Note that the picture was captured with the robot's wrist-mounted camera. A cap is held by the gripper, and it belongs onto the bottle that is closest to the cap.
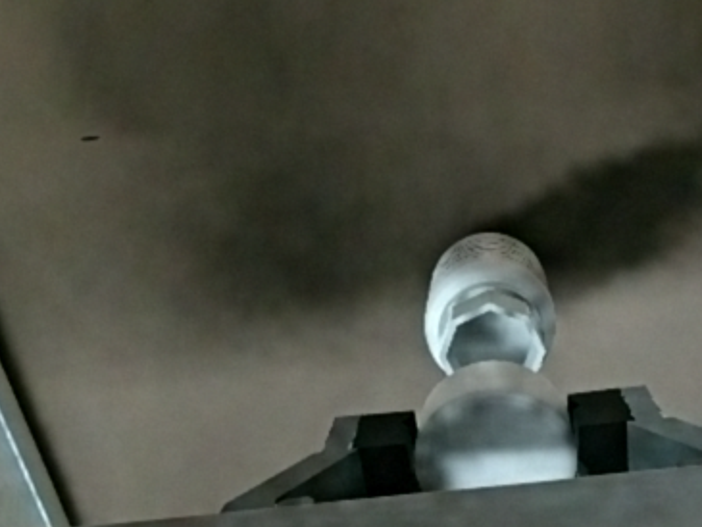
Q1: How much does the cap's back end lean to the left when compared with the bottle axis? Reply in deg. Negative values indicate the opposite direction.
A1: 1

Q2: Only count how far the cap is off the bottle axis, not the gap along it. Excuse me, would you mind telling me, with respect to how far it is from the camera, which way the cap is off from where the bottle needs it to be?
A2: Too far from the camera

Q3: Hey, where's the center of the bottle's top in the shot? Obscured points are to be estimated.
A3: (491,354)

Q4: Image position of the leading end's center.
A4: (494,430)

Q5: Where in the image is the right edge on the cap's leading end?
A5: (570,427)

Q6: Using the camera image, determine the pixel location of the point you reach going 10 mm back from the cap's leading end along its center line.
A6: (495,454)

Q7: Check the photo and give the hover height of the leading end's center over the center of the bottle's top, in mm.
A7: 29.8

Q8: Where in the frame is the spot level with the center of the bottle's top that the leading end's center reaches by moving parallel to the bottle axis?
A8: (492,370)
